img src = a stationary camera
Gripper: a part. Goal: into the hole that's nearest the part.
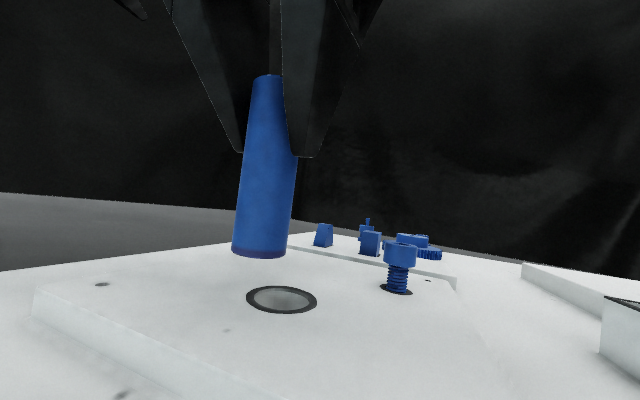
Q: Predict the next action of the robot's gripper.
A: Shift the part 9 mm right and 1 mm farther from the camera. Then slide it straight in.
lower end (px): [258, 252]
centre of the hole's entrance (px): [282, 298]
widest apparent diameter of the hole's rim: 56 px
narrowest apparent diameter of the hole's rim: 21 px
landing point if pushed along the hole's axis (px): [252, 297]
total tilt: 0.6 degrees
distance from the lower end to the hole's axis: 9 mm
